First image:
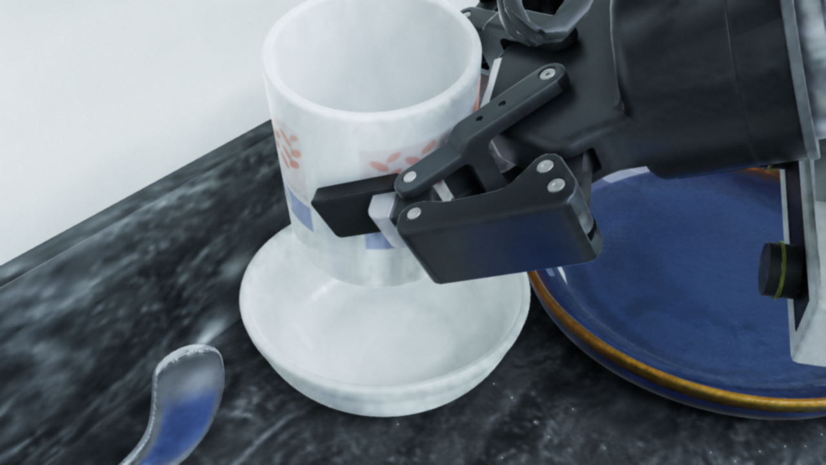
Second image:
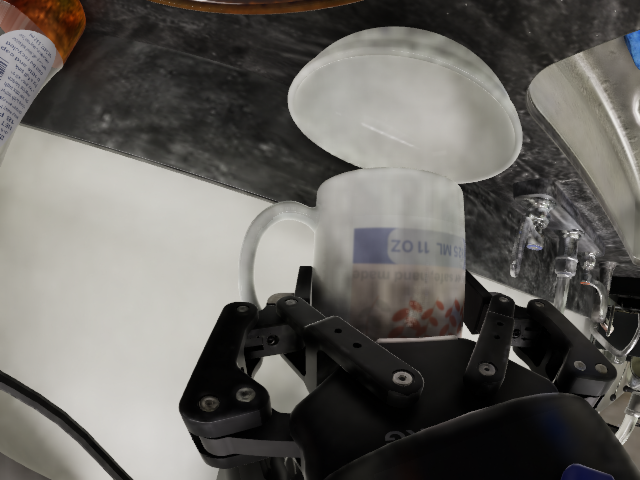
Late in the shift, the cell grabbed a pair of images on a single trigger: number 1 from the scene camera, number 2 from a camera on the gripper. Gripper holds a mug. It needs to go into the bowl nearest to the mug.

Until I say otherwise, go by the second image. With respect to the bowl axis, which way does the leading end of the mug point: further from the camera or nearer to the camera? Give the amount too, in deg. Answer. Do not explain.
Further, 1 degree
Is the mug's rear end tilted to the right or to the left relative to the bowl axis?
Right
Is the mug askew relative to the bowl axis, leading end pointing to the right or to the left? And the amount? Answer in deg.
Left, 12 degrees
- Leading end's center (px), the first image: [381, 218]
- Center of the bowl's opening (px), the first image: [385, 280]
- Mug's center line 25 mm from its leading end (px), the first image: [379, 180]
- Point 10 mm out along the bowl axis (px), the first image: [384, 264]
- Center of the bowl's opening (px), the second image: [401, 136]
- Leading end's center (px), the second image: [390, 194]
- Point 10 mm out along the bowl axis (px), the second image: [399, 151]
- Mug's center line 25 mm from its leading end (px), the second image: [389, 238]
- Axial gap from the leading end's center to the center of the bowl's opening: 3.75 cm
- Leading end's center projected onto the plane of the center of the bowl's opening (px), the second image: [402, 137]
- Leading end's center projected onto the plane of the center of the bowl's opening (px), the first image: [382, 280]
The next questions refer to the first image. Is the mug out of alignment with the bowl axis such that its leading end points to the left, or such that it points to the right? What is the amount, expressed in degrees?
Right, 1 degree
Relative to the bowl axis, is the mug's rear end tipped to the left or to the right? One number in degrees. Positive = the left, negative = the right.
+1
